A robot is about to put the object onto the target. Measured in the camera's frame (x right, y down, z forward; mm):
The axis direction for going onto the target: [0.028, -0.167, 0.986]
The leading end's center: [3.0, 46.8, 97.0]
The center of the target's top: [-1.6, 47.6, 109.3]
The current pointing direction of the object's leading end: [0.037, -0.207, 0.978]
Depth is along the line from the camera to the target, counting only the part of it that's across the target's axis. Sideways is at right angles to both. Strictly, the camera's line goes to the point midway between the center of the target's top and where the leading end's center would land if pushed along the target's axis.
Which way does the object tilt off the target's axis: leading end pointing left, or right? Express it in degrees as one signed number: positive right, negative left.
0
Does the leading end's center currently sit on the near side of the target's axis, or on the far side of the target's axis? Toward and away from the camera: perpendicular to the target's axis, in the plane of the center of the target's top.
Near side
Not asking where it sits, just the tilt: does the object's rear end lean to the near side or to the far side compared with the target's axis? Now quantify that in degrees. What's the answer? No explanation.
2° to the far side
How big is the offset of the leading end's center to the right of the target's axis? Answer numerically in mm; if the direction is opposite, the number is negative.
5
